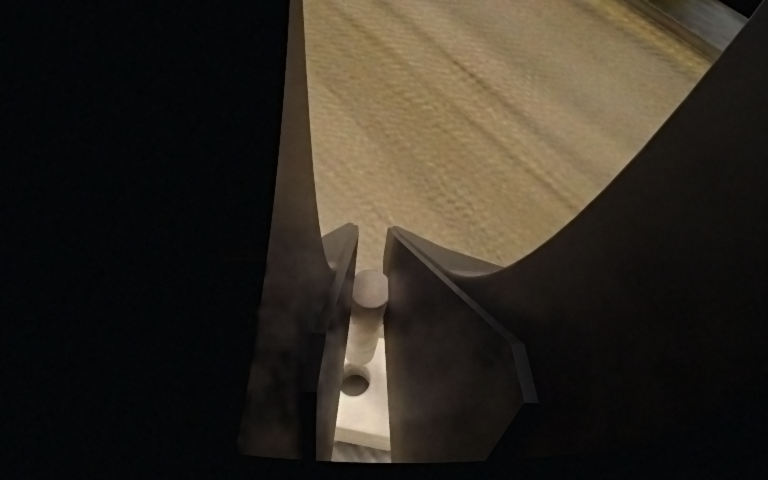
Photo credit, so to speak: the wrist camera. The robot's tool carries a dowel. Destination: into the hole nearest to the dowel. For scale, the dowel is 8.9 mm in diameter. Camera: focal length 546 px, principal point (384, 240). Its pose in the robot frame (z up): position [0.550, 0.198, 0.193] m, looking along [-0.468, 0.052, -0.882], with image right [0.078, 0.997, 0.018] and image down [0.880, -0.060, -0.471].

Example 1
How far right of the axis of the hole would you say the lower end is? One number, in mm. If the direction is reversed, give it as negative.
1.8
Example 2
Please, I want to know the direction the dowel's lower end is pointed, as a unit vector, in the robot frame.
[-0.02, -0.07, -1.00]
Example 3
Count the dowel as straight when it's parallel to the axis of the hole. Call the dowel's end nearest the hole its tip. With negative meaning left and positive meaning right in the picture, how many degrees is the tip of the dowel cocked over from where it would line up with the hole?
-4°
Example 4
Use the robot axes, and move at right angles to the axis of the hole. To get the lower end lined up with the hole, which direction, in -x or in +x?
+x
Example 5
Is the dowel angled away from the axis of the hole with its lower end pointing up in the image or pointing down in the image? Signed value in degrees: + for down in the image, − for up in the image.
-1
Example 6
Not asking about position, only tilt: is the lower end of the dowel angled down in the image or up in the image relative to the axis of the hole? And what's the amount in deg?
up, 1°
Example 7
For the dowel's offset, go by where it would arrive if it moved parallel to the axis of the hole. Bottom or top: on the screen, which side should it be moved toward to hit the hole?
bottom
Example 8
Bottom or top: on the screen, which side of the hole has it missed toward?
top
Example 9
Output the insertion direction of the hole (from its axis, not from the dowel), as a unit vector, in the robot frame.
[0.00, 0.00, -1.00]
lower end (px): (359, 350)
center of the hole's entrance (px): (353, 378)
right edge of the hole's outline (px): (370, 379)
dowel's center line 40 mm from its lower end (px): (368, 301)
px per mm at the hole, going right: 3.3
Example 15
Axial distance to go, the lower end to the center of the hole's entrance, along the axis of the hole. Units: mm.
Unclear when looking along the axis: probably 3 to 21 mm. A side view would settle it.
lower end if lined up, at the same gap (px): (352, 369)
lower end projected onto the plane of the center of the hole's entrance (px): (360, 361)
